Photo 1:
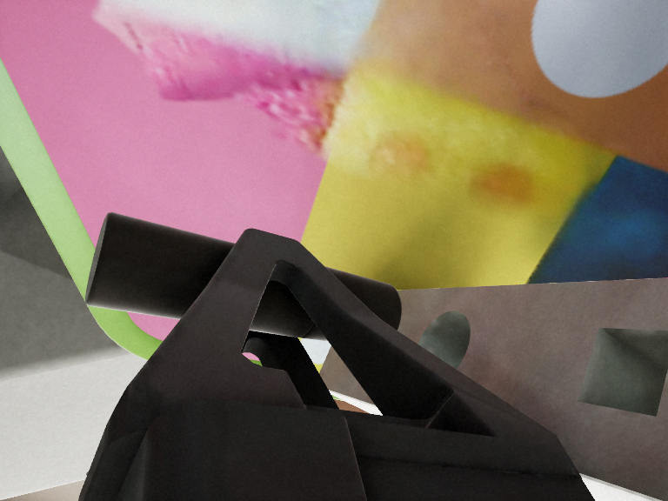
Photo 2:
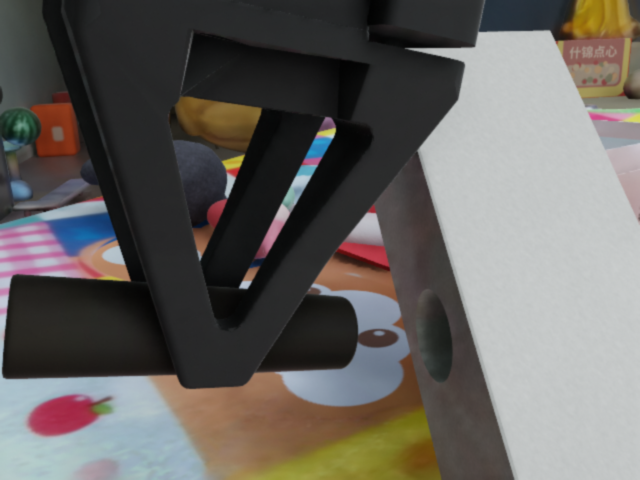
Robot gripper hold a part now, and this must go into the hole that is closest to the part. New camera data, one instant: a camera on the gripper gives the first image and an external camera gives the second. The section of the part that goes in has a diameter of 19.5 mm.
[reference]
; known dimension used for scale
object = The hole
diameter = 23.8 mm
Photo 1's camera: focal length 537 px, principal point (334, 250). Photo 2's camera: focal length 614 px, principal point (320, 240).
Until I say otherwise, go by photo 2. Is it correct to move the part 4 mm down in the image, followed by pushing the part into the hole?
No. Tilt the part's tail end 7° down in the image and 15° away from the camera, pivoting on its leading end. Then make that move, and slide it straight in.
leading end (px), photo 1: (383, 315)
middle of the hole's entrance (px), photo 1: (440, 346)
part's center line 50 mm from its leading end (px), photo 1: (207, 280)
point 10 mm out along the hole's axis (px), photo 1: (415, 332)
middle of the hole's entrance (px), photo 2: (432, 335)
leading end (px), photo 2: (342, 332)
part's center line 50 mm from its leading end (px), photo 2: (135, 328)
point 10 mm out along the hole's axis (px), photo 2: (395, 340)
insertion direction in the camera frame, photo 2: [0.98, -0.09, 0.20]
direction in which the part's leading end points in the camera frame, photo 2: [0.90, 0.08, 0.42]
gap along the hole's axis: 24 mm
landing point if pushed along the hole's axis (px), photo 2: (431, 321)
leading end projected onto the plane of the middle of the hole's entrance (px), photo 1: (446, 351)
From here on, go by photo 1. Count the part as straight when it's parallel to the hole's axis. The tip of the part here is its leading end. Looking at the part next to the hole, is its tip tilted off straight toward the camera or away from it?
Its tip is tilted off away from the camera.
